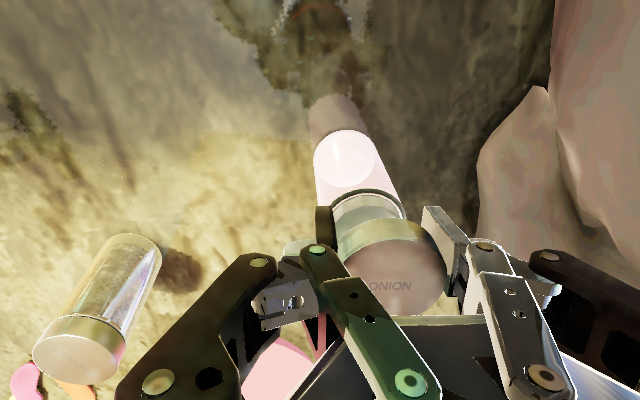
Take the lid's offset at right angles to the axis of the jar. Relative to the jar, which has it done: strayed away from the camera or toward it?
toward
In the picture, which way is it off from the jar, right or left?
right
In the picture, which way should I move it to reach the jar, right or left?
left
